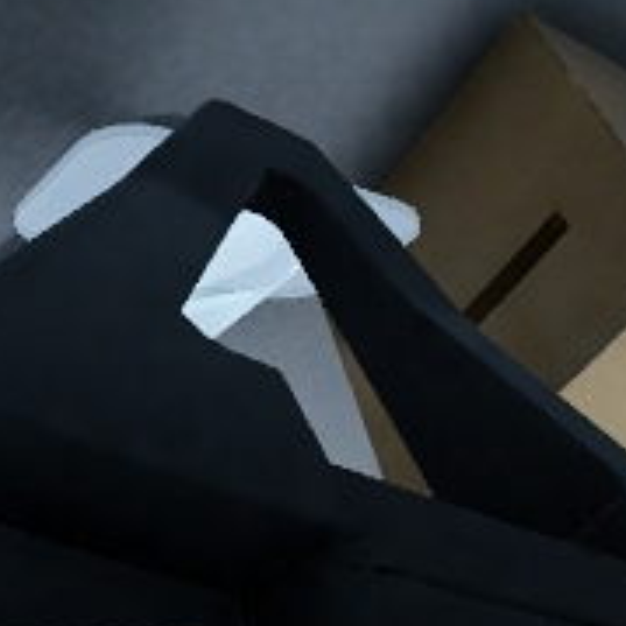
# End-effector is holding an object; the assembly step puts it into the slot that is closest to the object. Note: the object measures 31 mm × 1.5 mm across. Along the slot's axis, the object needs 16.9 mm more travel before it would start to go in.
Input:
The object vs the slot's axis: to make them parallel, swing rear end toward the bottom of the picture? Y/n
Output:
no

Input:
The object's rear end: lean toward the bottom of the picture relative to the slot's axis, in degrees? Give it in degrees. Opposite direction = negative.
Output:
2

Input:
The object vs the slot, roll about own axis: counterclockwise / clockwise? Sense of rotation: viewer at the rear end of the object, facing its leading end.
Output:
clockwise

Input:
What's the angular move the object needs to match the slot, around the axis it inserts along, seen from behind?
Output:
23 degrees counterclockwise

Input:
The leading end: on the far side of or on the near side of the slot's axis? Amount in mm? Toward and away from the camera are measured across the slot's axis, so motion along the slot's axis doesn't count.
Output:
7.8 mm to the far side

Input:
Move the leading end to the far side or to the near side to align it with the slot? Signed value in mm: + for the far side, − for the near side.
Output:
-7.8

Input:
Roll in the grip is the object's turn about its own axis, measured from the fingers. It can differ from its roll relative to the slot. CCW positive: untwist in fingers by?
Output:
+22°

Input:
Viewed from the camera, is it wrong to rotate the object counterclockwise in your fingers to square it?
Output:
No

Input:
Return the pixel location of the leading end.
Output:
(364, 263)

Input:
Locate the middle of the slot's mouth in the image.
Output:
(487, 300)

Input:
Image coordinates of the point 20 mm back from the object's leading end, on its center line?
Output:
(242, 230)

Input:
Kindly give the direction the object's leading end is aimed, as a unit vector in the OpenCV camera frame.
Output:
[0.88, 0.21, 0.43]

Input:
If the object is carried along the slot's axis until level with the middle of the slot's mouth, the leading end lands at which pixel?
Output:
(452, 290)

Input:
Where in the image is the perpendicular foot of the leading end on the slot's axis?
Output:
(398, 273)
